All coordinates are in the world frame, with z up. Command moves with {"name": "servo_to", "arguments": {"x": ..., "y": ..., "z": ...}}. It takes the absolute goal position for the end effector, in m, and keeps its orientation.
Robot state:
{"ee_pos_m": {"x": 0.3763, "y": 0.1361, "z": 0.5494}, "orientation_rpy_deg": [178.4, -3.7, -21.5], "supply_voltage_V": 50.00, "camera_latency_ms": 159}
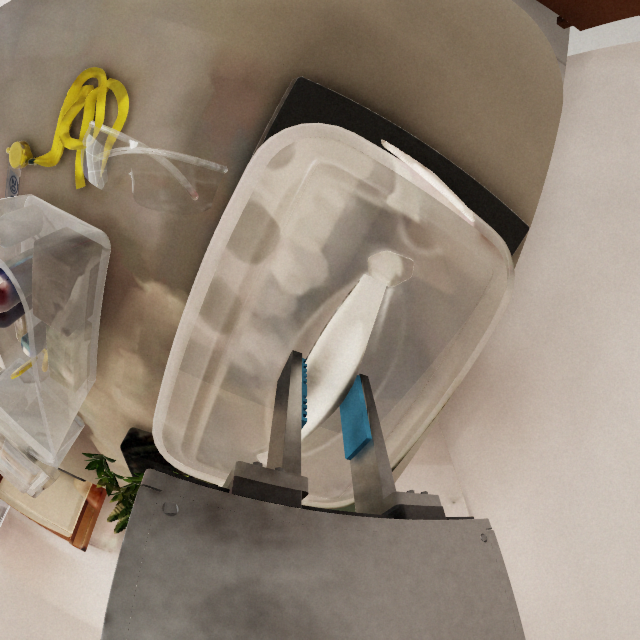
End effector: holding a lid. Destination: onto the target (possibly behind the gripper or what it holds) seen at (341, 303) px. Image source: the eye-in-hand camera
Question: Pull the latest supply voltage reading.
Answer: 50.00 V
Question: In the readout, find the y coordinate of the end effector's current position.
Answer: 0.1361
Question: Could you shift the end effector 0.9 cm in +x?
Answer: {"name": "servo_to", "arguments": {"x": 0.3853, "y": 0.1361, "z": 0.5494}}
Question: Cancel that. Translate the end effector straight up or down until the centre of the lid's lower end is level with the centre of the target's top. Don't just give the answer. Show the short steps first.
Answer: Now at {"x": 0.3763, "y": 0.1361, "z": 0.5494}
Move by {"x": 0.0000, "y": 0.0000, "z": -0.0612}
x: 0.3763 + 0.0000 = 0.3763
y: 0.1361 + 0.0000 = 0.1361
z: 0.5494 - 0.0612 = 0.4882
=> {"name": "servo_to", "arguments": {"x": 0.3763, "y": 0.1361, "z": 0.4882}}
